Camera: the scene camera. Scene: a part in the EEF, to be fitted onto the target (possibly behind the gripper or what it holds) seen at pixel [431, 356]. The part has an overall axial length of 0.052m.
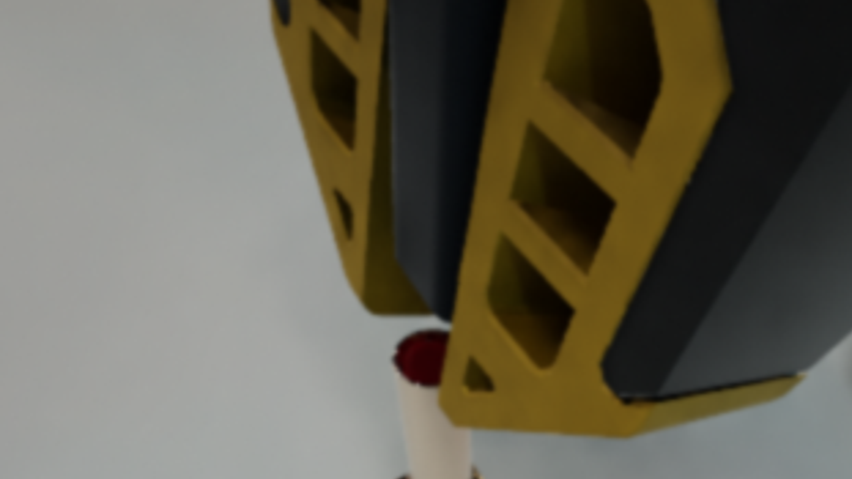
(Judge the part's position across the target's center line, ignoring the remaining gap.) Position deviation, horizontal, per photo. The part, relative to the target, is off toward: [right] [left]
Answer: Right

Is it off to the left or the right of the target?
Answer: right

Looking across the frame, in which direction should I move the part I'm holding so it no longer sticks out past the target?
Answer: To the left.

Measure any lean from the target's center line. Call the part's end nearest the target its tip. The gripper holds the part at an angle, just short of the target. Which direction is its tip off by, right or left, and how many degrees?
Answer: Left, 4 degrees

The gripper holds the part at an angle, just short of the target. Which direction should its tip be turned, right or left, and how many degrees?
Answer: Right, 4 degrees

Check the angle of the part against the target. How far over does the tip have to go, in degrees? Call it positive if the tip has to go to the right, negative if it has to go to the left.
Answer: +4°

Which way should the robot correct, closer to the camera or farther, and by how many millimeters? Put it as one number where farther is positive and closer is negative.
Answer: -6.4 mm

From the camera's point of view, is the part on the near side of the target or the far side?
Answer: The far side.

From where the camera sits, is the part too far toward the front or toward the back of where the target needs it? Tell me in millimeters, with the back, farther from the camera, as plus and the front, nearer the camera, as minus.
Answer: +6.4 mm
